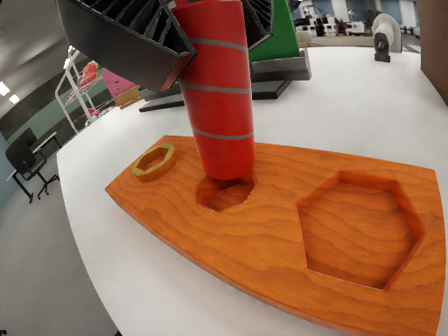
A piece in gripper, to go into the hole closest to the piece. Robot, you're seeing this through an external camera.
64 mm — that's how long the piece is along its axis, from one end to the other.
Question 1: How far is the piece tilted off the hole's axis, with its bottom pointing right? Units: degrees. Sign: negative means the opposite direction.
-8

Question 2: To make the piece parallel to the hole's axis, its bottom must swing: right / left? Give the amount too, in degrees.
right, 8 degrees

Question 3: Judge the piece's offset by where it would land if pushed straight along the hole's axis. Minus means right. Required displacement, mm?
5.5 mm

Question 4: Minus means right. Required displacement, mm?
5.5 mm

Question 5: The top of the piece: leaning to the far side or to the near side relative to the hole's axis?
near side

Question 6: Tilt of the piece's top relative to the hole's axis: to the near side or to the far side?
near side

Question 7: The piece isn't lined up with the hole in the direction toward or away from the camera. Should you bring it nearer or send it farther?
Nearer

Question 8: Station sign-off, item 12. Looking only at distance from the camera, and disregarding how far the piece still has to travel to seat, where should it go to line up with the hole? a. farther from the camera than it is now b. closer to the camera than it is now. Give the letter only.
b

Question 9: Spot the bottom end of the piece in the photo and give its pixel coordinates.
[228, 161]

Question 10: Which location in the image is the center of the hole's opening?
[224, 184]

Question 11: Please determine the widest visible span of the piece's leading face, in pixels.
53 px

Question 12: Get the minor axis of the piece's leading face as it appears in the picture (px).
35 px

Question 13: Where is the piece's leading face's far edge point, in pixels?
[222, 146]

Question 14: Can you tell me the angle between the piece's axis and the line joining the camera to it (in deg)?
49 degrees

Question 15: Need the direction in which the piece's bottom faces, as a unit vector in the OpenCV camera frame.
[0.14, 0.72, 0.68]

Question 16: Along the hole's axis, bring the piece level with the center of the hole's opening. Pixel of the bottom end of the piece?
[231, 169]

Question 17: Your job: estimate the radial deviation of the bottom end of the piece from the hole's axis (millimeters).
9.9 mm

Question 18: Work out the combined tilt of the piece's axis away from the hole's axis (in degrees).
11 degrees
